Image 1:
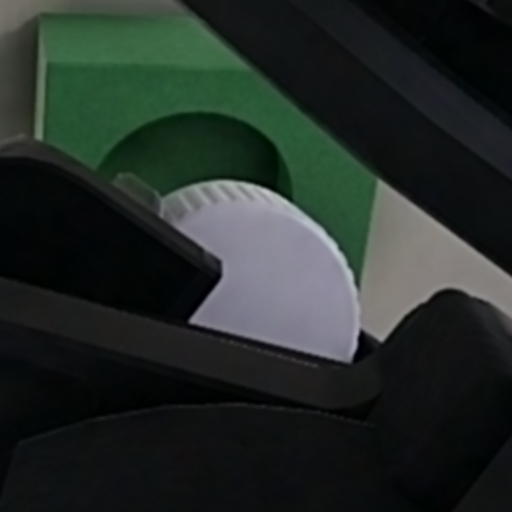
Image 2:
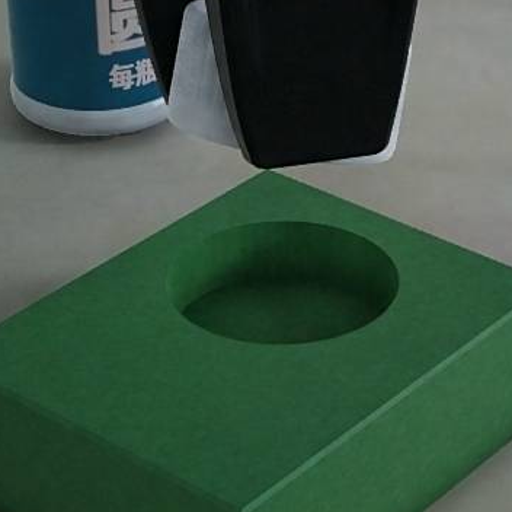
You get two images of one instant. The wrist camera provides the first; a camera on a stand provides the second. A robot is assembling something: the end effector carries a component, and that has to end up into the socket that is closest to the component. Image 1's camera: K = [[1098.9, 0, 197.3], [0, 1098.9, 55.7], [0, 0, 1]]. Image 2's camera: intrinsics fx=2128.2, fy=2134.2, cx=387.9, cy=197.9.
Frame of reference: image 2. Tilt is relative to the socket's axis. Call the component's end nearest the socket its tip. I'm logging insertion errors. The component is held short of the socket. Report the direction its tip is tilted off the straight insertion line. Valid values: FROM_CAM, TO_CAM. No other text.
TO_CAM

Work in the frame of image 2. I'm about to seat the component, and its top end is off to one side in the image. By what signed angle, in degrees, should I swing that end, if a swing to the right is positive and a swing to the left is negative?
-10°

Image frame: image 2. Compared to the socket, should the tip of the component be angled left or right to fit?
Right.
